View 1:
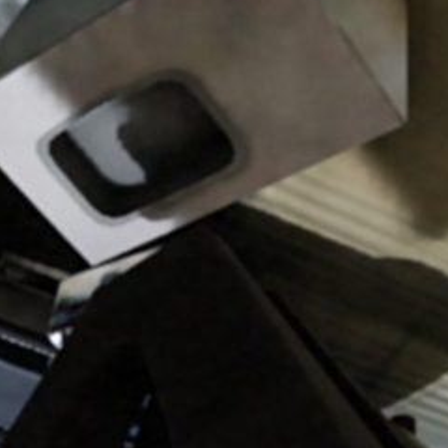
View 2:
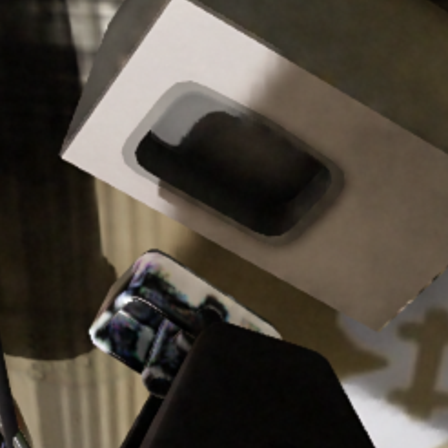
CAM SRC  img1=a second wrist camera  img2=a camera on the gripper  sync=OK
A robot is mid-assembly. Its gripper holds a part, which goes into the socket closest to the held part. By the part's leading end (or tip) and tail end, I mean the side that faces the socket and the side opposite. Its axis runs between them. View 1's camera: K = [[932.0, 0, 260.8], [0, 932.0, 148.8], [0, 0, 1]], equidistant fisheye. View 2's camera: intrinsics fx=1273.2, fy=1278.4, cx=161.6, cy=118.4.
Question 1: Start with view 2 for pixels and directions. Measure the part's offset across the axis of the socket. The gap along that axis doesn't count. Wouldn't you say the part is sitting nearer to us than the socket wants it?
No
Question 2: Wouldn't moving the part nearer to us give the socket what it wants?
Yes
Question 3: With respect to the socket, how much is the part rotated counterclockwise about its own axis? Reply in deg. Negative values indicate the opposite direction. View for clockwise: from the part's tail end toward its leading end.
0
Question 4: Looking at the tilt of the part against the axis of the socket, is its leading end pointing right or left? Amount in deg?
Right, 7°
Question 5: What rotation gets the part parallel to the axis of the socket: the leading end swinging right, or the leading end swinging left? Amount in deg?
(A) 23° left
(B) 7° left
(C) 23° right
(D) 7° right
B
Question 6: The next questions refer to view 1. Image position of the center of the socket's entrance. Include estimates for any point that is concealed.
x=137, y=151
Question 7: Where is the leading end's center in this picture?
x=148, y=289
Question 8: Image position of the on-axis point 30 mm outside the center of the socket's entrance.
x=66, y=333
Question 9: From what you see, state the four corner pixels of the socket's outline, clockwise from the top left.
x=34, y=143, x=172, y=66, x=246, y=159, x=107, y=224
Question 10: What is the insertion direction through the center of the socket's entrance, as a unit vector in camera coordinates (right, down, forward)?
[0.13, -0.58, 0.80]
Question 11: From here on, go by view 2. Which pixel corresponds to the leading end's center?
x=196, y=313
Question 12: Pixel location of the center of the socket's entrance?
x=234, y=165
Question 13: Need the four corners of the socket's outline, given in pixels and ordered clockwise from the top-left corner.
x=186, y=79, x=345, y=171, x=278, y=244, x=126, y=160
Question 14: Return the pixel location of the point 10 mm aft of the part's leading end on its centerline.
x=172, y=378
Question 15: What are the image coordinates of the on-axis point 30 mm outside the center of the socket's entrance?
x=197, y=349
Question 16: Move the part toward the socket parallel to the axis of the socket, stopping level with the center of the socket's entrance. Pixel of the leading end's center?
x=218, y=206
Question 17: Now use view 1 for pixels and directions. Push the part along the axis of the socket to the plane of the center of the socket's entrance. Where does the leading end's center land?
x=181, y=184
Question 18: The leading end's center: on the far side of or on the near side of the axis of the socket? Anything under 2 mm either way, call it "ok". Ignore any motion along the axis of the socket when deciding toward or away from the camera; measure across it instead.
Far side
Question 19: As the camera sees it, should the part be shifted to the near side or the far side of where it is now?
the near side
